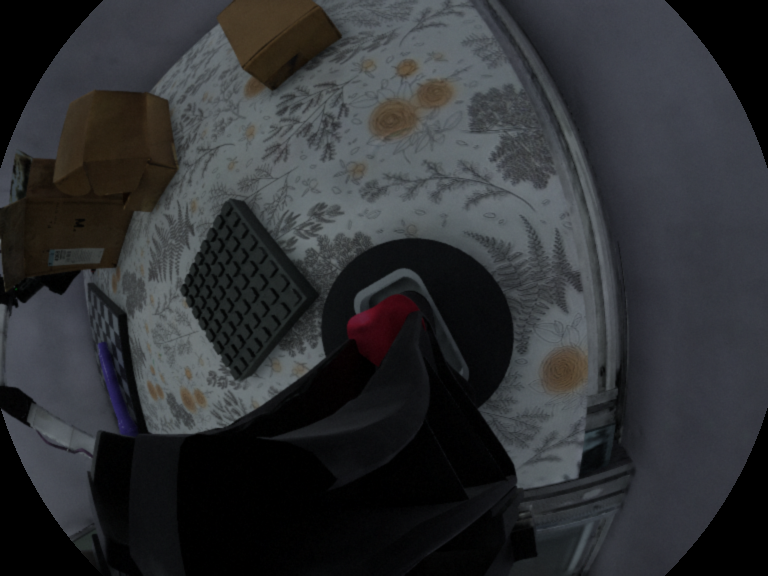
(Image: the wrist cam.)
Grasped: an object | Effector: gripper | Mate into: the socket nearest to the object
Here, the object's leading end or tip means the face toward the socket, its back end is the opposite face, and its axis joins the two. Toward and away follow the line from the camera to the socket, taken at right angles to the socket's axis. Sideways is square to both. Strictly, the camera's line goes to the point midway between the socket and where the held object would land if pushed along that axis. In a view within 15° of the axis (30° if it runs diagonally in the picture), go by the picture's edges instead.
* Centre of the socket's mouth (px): (411, 341)

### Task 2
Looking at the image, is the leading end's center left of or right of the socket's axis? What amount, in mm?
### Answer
10 mm right

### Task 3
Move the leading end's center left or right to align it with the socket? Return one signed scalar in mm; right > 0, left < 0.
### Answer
-10
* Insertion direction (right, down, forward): [0.29, -0.10, 0.95]

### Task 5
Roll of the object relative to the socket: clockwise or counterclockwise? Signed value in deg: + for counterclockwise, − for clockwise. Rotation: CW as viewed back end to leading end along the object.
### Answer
0
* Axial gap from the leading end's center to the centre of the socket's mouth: 28 mm

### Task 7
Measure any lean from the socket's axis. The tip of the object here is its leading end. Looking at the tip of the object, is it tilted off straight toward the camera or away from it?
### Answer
Away

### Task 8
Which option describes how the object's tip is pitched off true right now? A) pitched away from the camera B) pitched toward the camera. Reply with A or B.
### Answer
A
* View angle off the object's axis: 19°
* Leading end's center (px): (417, 365)
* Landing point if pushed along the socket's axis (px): (425, 349)
